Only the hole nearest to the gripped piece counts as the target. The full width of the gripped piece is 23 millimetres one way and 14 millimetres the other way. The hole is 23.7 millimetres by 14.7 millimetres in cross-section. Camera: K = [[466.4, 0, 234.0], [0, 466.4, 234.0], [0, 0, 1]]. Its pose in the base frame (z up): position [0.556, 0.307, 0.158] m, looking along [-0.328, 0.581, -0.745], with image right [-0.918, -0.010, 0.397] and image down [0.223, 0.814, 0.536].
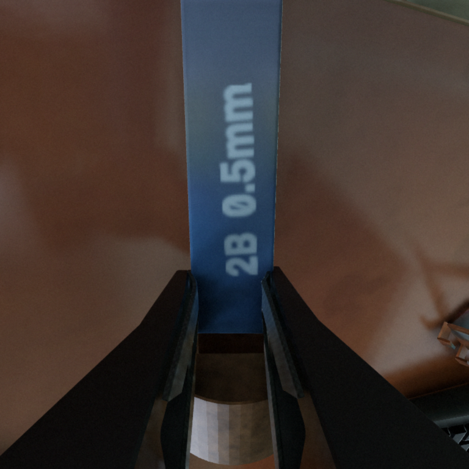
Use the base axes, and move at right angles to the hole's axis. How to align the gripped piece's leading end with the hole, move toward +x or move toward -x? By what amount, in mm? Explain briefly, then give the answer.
Move to the right ≈ 0.4 mm, along [-0.92, 0.00, 0.40]
Move further from the camera ≈ 0.2 mm, along [-0.40, 0.00, -0.92]
x: 0.4 × -0.92 + 0.2 × -0.4 = -0.4 mm
Final answer: -x, 0.4 mm
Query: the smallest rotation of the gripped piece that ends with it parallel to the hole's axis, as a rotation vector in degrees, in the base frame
[-13, 0, 5]
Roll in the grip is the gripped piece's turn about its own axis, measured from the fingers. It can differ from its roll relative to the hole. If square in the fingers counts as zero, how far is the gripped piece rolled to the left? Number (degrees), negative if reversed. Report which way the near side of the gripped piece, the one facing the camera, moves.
1
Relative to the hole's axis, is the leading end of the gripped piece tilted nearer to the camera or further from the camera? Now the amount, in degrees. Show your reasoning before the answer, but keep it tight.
If it were straight, the gripped piece would be seen about 44° from end-on
It's seen about 57° from end-on
Its tail end leans 57 - 44 = 13° further from the camera, so its leading end points nearer to the camera
Final answer: Nearer, 13°
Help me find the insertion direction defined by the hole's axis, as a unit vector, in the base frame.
[0.00, 1.00, 0.00]
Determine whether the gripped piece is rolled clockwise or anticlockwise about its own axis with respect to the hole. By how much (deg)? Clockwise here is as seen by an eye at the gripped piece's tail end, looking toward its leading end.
Clockwise, 1°
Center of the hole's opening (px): [233, 335]
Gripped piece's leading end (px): [232, 321]
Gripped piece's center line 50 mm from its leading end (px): [232, 161]
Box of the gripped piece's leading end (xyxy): [193, 309, 271, 334]
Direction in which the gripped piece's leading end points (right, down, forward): [0.00, 0.93, 0.37]
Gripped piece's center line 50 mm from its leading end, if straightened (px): [233, 177]
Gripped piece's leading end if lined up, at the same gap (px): [233, 321]
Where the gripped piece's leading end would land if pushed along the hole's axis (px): [232, 335]
